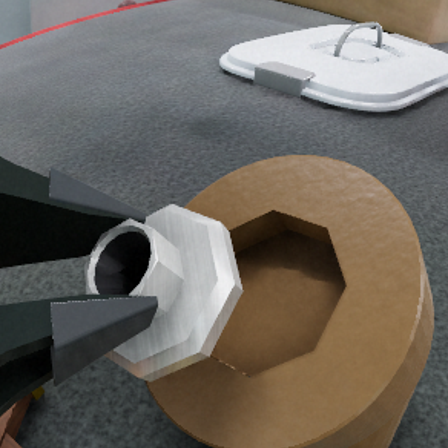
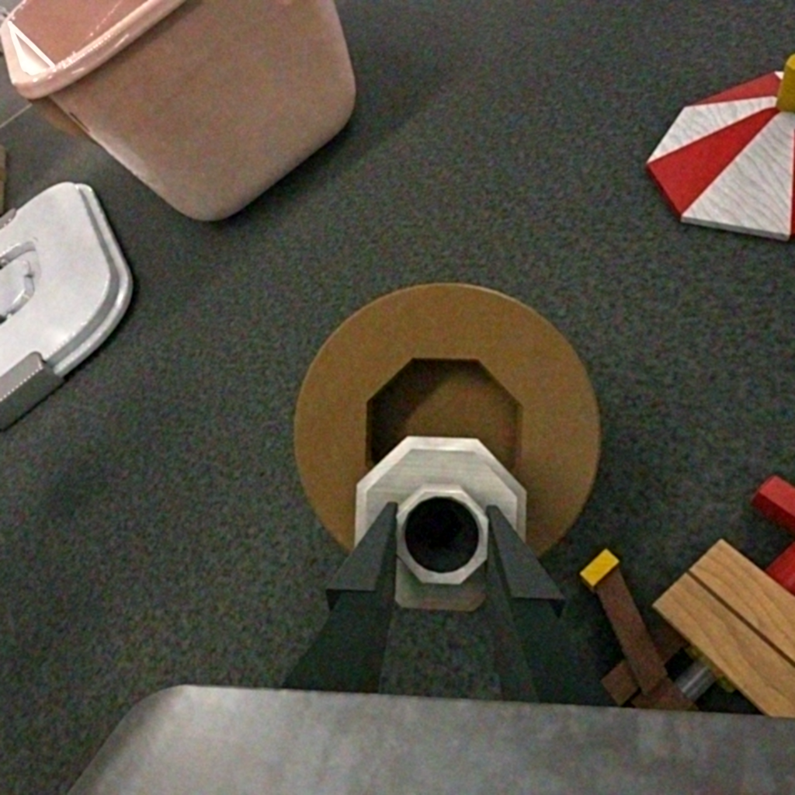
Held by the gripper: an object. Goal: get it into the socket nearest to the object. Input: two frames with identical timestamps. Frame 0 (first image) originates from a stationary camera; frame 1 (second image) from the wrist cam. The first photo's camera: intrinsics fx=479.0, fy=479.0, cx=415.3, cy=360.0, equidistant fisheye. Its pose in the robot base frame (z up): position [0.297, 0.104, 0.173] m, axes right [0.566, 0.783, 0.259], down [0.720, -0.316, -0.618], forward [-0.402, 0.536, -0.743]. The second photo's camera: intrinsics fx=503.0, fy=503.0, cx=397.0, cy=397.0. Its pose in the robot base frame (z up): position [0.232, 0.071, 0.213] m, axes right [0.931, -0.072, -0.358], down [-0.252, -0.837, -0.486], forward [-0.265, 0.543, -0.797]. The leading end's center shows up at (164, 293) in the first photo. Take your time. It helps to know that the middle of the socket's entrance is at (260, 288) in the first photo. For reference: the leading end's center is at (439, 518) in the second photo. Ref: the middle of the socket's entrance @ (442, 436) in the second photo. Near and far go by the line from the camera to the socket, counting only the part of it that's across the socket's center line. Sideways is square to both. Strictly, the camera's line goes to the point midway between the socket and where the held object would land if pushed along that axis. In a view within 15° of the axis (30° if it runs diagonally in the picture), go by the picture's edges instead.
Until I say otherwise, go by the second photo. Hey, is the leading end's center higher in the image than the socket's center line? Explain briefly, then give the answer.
Leading end at (439, 518), socket at (442, 436)
Gap along the axis ≈ 20.6 mm
Pushed straight in, it lands at (440, 503)
Its miss has a component of 66.9 px toward the bottom of the picture
Scale that way ≈ 3.08 px/mm
Offset = 66.9 / 3.08 = 21.7 mm
So: No
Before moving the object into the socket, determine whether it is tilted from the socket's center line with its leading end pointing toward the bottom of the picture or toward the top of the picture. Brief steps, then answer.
Leading end at (439, 518)
20 mm back along its center line: (441, 534)
If it were straight, that would be at (437, 539)
The difference has a component of 4.7 px toward the top of the picture
At about 4.09 px/mm, that's 4.7 / 4.09 = 1.1 mm
Its rear end leans asin(1.1 / 20) = 3° that way, so its leading end points toward the bottom of the picture
So: Down
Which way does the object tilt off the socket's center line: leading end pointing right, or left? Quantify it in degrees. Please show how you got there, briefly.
Leading end at (439, 518)
20 mm back along its center line: (441, 534)
If it were straight, that would be at (437, 539)
The difference has a component of 3.8 px right
At about 4.11 px/mm, that's 3.8 / 4.11 = 0.9 mm
Its rear end leans asin(0.9 / 20) = 3° that way, so its leading end points left
So: Left, 3°
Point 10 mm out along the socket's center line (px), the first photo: (246, 275)
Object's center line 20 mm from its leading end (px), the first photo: (124, 267)
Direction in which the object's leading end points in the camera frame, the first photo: [0.04, 0.20, 0.98]
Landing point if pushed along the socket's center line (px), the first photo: (201, 315)
